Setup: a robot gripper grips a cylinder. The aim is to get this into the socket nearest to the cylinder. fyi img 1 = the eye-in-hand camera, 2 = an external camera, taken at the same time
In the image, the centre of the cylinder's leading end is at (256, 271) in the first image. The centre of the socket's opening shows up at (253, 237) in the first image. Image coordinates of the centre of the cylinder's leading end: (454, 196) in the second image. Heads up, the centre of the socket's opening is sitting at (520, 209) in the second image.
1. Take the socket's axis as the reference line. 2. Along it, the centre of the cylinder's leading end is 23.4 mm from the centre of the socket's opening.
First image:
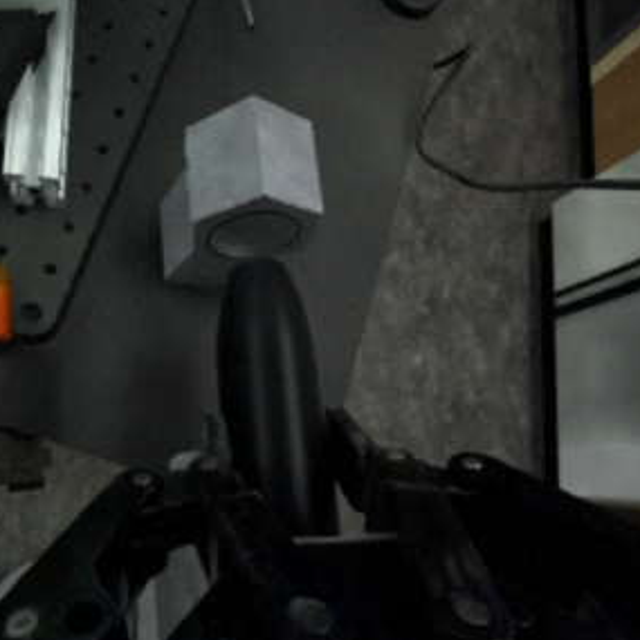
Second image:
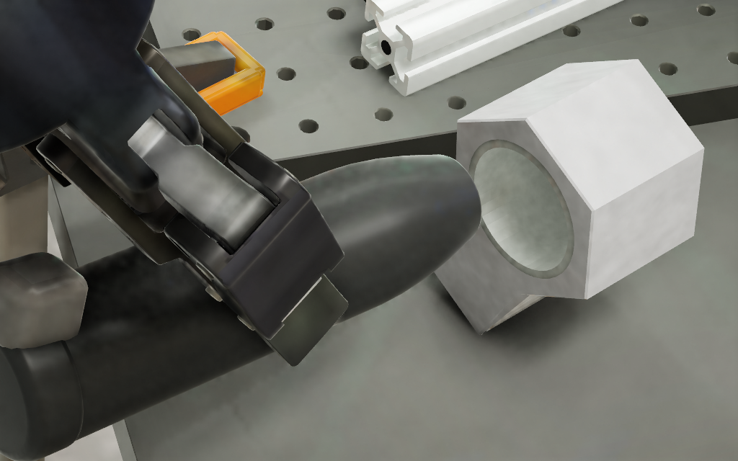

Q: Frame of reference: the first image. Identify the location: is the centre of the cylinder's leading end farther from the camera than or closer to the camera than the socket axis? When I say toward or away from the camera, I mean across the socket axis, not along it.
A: closer

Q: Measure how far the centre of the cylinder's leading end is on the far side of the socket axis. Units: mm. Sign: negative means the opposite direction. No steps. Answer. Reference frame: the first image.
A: -15.2

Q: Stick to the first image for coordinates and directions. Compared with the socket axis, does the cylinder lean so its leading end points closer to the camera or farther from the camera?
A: farther

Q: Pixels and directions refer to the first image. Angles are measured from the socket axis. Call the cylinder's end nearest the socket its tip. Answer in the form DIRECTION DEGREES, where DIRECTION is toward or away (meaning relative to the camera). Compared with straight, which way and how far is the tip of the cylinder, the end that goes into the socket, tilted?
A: away 6

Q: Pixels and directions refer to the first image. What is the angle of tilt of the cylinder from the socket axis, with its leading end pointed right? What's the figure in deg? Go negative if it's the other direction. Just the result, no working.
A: 0
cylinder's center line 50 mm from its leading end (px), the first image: (268, 387)
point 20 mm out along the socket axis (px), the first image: (257, 278)
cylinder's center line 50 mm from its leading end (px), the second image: (314, 254)
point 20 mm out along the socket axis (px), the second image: (468, 238)
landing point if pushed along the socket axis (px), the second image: (515, 163)
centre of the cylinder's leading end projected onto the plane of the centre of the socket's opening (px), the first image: (251, 220)
